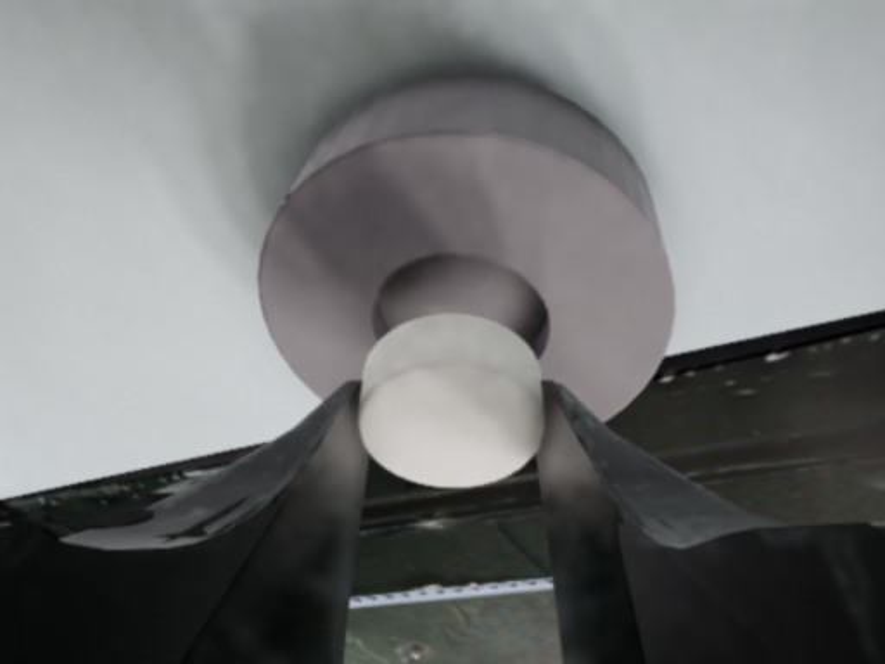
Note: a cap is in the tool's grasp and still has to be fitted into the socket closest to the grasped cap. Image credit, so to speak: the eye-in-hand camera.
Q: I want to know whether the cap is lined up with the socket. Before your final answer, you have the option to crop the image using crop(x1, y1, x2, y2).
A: crop(310, 170, 640, 500)
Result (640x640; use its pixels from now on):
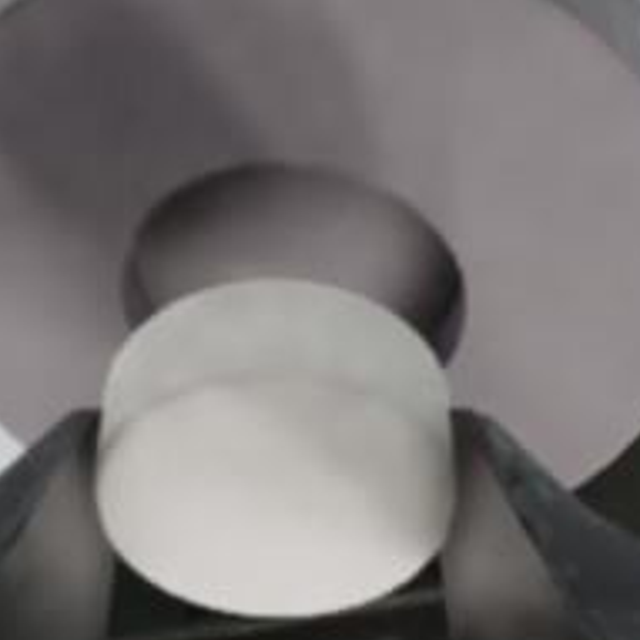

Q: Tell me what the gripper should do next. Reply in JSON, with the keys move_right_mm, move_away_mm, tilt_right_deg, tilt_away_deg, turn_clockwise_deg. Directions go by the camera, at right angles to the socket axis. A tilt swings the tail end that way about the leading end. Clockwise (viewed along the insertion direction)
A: {"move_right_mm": -0.3, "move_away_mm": -2.2, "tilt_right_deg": -5, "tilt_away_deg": 2, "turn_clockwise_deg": 0}
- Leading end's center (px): (276, 413)
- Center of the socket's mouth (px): (290, 306)
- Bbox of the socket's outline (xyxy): [119, 162, 464, 426]
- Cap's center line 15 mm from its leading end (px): (274, 504)
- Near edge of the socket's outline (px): (312, 164)
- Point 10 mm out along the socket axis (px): (282, 357)
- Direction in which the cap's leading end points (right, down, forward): [0.03, -0.64, 0.77]
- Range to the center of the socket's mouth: 16.5 cm

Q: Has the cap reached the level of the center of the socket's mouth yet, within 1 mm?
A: No
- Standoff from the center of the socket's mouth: 17.9 mm
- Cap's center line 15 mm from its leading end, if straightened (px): (262, 506)
